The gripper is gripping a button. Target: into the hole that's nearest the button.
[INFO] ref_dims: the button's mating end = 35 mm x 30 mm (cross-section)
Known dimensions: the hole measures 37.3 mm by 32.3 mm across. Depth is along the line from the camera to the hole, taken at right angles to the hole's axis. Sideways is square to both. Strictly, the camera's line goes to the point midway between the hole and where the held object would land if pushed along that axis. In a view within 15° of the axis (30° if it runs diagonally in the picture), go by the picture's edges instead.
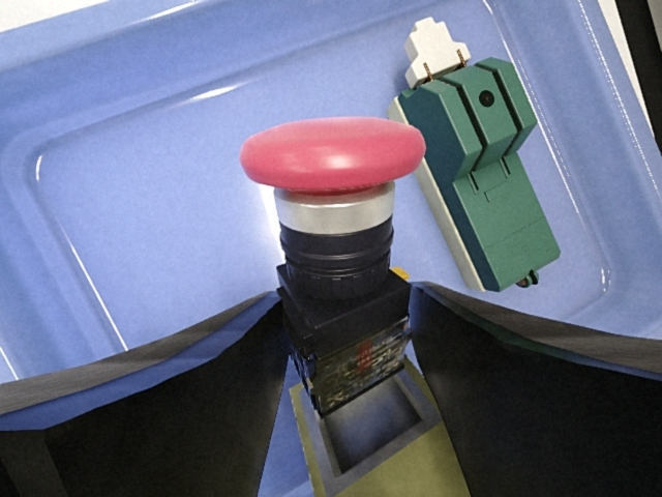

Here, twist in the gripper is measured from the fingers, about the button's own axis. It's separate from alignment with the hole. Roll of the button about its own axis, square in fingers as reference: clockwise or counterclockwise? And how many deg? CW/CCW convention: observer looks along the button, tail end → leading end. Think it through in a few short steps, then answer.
Across its leading end, its midline runs from (301, 379) to (378, 339)
Square in the fingers, that would run from (298, 359) to (387, 356)
So it's rolled about 29° counterclockwise
Answer: 29° counterclockwise
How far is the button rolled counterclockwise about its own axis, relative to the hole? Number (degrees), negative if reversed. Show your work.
Across its leading end, its midline runs from (301, 379) to (378, 339)
Matched to the hole, that would run from (300, 374) to (381, 342)
So it's rolled about 7° counterclockwise
Answer: 7
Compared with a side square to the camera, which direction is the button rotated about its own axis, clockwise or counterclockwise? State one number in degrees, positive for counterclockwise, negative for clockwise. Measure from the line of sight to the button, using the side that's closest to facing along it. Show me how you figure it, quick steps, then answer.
Across its leading end, its midline runs from (301, 379) to (378, 339)
Square to the camera, that would run from (298, 359) to (387, 356)
So it's rolled about 28° counterclockwise
Answer: 28
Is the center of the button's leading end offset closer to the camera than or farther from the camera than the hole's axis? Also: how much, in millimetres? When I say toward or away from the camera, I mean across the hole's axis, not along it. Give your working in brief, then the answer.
Leading end at (342, 358), hole at (361, 403)
Gap along the axis ≈ 22.4 mm
Pushed straight in, it lands at (359, 389)
Its miss has a component of 13.3 px farther from the camera
Scale that way ≈ 2.44 px/mm
Offset = 13.3 / 2.44 = 5.5 mm
Answer: 5.5 mm farther
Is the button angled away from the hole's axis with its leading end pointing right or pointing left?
left
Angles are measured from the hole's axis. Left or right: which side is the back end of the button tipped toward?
Right
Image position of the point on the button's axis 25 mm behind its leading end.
(340, 308)
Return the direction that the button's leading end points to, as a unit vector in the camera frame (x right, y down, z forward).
[0.06, 0.86, 0.51]
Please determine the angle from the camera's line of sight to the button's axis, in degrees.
36
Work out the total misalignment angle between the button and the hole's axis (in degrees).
16
